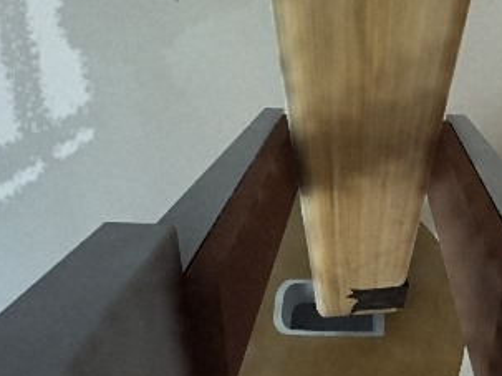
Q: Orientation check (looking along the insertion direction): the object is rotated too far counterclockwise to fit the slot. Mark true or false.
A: True
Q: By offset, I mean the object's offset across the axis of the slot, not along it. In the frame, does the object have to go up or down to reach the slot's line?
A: It has to go down in the frame.
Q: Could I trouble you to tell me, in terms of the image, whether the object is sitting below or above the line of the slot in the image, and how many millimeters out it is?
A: Above, 1.4 mm
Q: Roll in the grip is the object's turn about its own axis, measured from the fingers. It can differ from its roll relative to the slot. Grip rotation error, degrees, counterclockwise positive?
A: +6.5°
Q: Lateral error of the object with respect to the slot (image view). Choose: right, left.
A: Right
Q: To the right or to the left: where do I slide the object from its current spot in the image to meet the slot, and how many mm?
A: To the left, 9.0 mm
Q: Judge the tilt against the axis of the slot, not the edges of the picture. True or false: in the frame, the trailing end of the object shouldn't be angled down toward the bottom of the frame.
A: False
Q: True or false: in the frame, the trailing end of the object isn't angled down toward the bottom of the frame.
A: True
